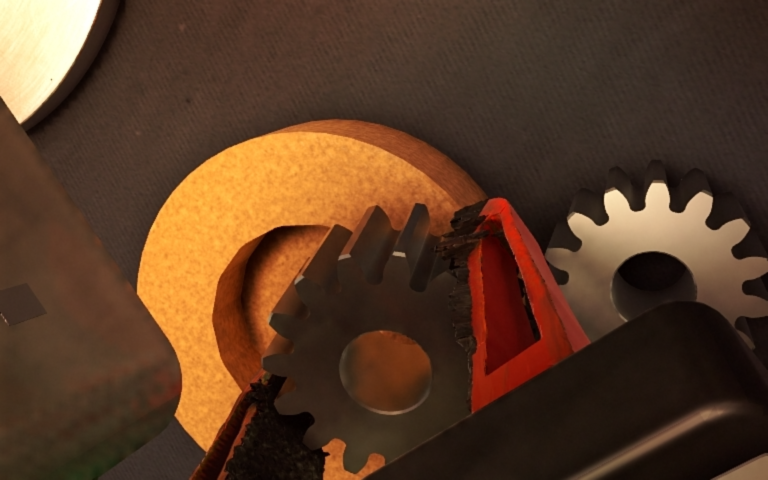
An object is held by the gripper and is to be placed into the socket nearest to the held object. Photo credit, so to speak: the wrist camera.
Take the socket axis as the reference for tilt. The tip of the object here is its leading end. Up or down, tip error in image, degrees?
Up 6°

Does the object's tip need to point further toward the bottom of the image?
Yes

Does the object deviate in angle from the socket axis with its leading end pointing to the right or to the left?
Left

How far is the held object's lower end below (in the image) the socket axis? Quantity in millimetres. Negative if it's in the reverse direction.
-12

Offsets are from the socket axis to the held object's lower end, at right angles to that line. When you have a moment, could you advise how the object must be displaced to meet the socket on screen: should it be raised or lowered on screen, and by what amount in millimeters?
Lowered, 12 mm

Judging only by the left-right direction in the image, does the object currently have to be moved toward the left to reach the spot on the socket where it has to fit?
Yes

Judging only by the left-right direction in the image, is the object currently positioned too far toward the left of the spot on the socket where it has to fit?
No
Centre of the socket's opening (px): [312, 330]
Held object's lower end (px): [408, 308]
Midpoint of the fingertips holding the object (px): [405, 317]
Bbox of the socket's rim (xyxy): [213, 225, 418, 432]
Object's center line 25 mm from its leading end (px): [386, 372]
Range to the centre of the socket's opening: 19.2 cm
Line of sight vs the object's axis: 26°
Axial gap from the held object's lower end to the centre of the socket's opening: 15 mm
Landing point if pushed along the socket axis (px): [425, 285]
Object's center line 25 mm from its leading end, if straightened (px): [370, 356]
